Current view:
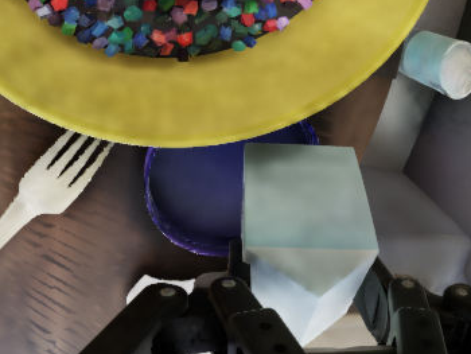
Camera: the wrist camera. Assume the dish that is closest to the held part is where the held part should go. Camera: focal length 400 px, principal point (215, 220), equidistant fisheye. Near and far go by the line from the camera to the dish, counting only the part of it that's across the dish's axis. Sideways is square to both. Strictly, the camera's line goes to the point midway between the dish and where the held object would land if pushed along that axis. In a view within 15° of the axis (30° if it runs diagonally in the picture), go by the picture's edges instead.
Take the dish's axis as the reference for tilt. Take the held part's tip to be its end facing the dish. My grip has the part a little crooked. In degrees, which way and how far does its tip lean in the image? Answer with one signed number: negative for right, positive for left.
-21°

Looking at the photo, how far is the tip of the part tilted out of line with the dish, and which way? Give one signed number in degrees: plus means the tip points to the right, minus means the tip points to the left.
21°

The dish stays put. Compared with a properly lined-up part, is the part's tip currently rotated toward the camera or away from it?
The tip is rotated 7° toward the camera.

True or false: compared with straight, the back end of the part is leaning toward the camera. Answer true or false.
false

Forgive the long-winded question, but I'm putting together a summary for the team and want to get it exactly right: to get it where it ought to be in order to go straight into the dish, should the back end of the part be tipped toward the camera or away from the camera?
Toward

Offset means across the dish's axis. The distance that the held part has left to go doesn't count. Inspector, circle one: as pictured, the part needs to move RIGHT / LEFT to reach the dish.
Left

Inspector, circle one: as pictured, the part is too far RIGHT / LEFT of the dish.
Right

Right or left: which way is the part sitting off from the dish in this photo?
right
